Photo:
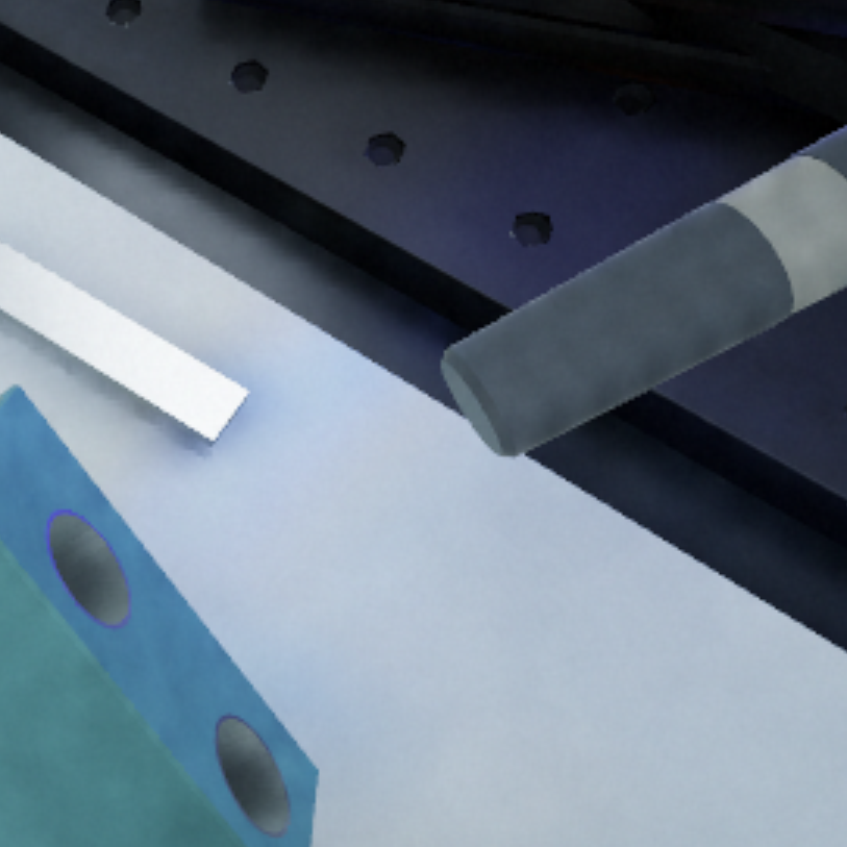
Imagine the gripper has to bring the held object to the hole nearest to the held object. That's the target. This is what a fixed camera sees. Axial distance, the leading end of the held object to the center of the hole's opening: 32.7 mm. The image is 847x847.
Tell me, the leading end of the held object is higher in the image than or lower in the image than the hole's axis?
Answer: lower
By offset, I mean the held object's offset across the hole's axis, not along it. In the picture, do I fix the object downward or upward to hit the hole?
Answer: Fix it upward in the picture.
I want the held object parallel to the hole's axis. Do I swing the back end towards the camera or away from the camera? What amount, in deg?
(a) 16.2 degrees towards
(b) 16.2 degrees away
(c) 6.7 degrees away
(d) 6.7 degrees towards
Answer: a
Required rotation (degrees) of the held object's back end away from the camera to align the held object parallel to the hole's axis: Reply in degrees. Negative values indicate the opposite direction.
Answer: -16.2
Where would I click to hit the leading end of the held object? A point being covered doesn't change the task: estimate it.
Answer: (470, 408)
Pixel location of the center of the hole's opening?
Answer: (90, 568)
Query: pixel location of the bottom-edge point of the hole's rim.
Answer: (121, 622)
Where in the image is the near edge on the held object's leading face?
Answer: (481, 404)
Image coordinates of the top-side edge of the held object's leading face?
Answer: (437, 354)
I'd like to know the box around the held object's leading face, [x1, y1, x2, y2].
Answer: [436, 353, 506, 463]
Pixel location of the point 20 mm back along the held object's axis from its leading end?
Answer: (776, 245)
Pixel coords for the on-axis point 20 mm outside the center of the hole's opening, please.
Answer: (288, 455)
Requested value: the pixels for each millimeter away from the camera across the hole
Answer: 5.1
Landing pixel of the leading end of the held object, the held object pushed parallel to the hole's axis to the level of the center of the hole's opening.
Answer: (107, 602)
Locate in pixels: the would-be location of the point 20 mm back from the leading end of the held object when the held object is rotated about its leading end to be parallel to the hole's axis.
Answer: (799, 232)
